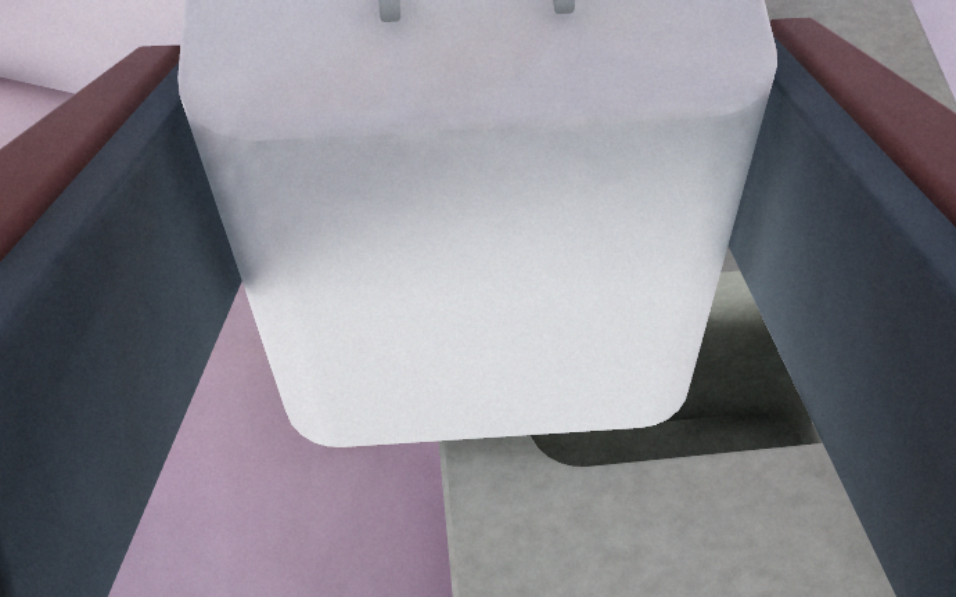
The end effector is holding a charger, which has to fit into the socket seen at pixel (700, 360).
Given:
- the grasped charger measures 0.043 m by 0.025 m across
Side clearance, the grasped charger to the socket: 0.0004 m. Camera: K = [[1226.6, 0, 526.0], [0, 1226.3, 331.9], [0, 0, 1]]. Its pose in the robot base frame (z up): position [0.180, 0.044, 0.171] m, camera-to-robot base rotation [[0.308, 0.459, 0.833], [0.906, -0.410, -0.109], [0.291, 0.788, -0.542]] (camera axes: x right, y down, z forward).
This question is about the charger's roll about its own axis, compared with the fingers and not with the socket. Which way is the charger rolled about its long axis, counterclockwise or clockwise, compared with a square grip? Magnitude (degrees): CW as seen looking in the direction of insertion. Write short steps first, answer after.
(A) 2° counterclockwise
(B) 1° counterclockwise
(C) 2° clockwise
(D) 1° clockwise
Across its leading end, its midline runs from [287, 350] to [679, 327]
Square in the fingers, that would run from [287, 345] to [679, 332]
So it's rolled about 2° counterclockwise
Answer: A
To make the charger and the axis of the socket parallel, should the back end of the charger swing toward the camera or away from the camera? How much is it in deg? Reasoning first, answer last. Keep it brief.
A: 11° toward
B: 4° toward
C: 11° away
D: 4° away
If it were straight, the charger would be seen about 34° from end-on
It's seen about 30° from end-on
Its back end leans 34 - 30 = 4° toward the camera, so its leading end points away from the camera
Answer: D
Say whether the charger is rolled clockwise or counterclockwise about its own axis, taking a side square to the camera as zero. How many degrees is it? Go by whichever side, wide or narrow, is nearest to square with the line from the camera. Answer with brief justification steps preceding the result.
Across its leading end, its midline runs from [287, 350] to [679, 327]
Square to the camera, that would run from [287, 344] to [680, 333]
So it's rolled about 2° counterclockwise
Answer: Counterclockwise, 2°
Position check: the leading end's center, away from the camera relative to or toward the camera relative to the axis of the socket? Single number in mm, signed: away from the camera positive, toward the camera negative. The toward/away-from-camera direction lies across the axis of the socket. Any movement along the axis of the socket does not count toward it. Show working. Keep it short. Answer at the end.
Leading end at [484, 339], socket at [700, 360]
Gap along the axis ≈ 12.6 mm
Pushed straight in, it lands at [486, 399]
Its miss has a component of 63.0 px toward the camera
Scale that way ≈ 7.04 px/mm
Offset = 63.0 / 7.04 = 8.9 mm
Answer: -8.9
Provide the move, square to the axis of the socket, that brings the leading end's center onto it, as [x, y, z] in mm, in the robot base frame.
[8.8, 24.8, 2.0]
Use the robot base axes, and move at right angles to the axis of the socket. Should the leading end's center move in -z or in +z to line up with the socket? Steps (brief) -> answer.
Move right ≈ 24.9 mm, along [0.31, 0.86, 0.41]
Move away from the camera ≈ 8.9 mm, along [0.14, 0.38, -0.91]
z: 24.9 × 0.41 + 8.9 × -0.91 = 2.1 mm
Answer: +z
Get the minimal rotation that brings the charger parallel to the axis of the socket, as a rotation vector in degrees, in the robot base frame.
[-1, -4, -1]
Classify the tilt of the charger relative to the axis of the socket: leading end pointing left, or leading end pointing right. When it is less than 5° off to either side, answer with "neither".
neither
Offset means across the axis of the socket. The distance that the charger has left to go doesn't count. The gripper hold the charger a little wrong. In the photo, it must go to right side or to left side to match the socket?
Right side
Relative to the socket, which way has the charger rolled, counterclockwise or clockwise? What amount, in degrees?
Clockwise, 2°
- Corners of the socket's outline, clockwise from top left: [508, 291], [848, 261], [907, 434], [534, 472]
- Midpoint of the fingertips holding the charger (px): [483, 147]
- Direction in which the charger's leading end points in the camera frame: [-0.02, 0.51, 0.86]
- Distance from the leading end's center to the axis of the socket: 26.4 mm
